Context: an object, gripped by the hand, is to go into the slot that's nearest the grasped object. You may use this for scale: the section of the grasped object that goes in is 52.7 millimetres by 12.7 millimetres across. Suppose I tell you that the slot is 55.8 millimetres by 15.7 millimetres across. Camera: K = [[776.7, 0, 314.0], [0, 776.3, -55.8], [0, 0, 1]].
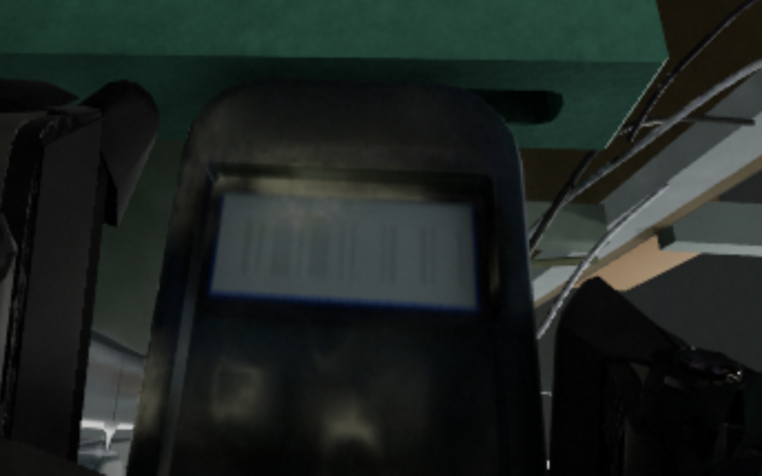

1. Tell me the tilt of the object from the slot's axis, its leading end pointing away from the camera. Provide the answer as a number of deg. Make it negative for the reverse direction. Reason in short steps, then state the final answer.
If it were straight, the object would be seen about 66° from end-on
It's seen about 65° from end-on
Its back end leans 66 - 65 = 1° nearer to the camera, so its leading end points further from the camera
=> 1
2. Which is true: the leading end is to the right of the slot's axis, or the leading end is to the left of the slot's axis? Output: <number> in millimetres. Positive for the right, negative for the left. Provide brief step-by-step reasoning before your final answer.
Leading end at (352,88), slot at (400,106)
Gap along the axis ≈ 0.8 mm
Pushed straight in, it lands at (352,83)
Its miss has a component of 48.1 px to the left
Scale that way ≈ 5.78 px/mm
Offset = 48.1 / 5.78 = 8.3 mm
=> -8.3
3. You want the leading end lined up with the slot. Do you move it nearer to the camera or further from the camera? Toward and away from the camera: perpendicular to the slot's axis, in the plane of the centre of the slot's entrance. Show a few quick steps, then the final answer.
Leading end at (352,88), slot at (400,106)
Gap along the axis ≈ 0.8 mm
Pushed straight in, it lands at (352,83)
Its miss has a component of 21.4 px nearer to the camera
Scale that way ≈ 2.33 px/mm
Offset = 21.4 / 2.33 = 9.2 mm
=> further
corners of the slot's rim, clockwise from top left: (239,85), (570,90), (552,126), (251,119)
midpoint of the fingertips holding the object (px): (336,314)
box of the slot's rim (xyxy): [239, 85, 570, 126]
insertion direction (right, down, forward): [0.05, -0.83, 0.56]
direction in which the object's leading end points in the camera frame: [0.07, -0.81, 0.58]
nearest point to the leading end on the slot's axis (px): (400,110)
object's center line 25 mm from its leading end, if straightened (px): (349,242)
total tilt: 2°
